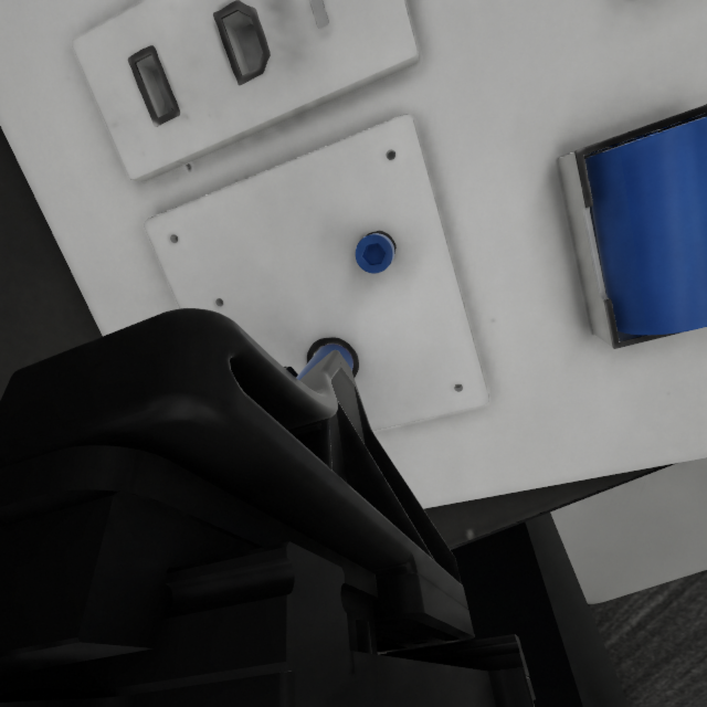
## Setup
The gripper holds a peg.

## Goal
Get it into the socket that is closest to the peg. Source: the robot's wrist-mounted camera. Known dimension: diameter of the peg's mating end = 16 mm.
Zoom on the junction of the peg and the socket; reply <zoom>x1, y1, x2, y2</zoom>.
<zoom>280, 300, 400, 420</zoom>
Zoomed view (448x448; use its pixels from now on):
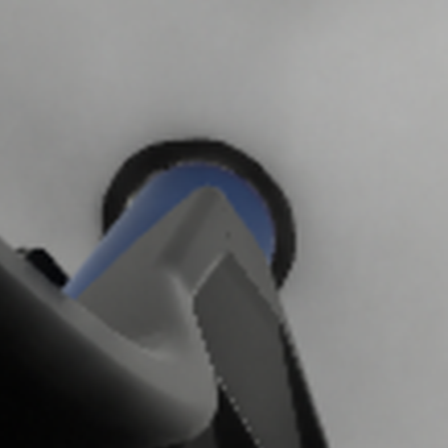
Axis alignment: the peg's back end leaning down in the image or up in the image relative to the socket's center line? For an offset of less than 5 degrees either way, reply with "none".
none
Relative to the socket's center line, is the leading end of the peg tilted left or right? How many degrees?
0 degrees
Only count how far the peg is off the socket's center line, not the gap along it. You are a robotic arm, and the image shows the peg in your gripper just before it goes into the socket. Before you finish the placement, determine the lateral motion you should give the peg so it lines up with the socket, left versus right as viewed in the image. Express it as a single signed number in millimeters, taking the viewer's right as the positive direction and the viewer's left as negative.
-1 mm
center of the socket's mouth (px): (198, 235)
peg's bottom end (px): (201, 234)
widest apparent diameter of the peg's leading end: 150 px
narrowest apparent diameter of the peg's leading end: 139 px
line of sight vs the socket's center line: 22 degrees
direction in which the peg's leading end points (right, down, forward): [0.15, -0.28, 0.95]
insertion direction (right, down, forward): [0.16, -0.30, 0.94]
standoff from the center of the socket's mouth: 4 mm
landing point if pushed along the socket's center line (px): (209, 222)
